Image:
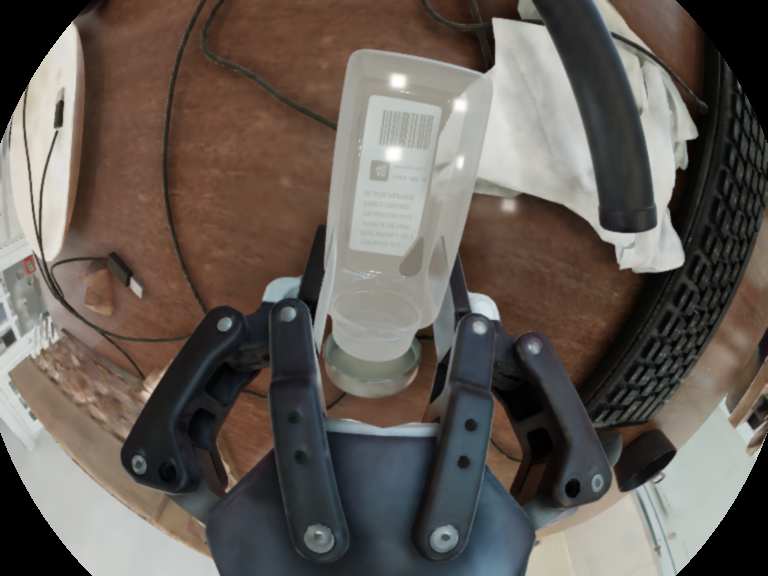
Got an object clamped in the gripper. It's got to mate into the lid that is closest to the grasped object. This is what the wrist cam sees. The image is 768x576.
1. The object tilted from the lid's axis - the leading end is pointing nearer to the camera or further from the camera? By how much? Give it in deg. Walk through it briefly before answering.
Leading end at (372, 333)
50 mm back along its center line: (390, 226)
If it were straight, that would be at (377, 223)
The difference has a component of 1.8 px nearer to the camera
At about 0.62 px/mm, that's 1.8 / 0.62 = 2.9 mm
Its rear end leans asin(2.9 / 50) = 3° that way, so its leading end points further from the camera
Answer: 3 deg further
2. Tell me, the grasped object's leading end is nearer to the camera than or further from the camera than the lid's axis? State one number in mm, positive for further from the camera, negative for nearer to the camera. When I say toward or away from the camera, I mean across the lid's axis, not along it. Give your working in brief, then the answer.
Leading end at (372, 333), lid at (372, 347)
Gap along the axis ≈ 6.0 mm
Pushed straight in, it lands at (372, 343)
Its miss has a component of 3.5 px further from the camera
Scale that way ≈ 1.33 px/mm
Offset = 3.5 / 1.33 = 2.6 mm
Answer: 2.6
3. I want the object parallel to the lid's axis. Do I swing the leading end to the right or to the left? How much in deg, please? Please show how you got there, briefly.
Leading end at (372, 333)
50 mm back along its center line: (390, 226)
If it were straight, that would be at (377, 223)
The difference has a component of 12.9 px to the right
At about 2.69 px/mm, that's 12.9 / 2.69 = 4.8 mm
Its rear end leans asin(4.8 / 50) = 6° that way, so its leading end points to the left
Answer: 6 deg right
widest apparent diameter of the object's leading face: 80 px
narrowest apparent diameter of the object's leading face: 50 px
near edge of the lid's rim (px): (371, 380)
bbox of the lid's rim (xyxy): [326, 322, 418, 379]
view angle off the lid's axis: 52 deg
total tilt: 6 deg
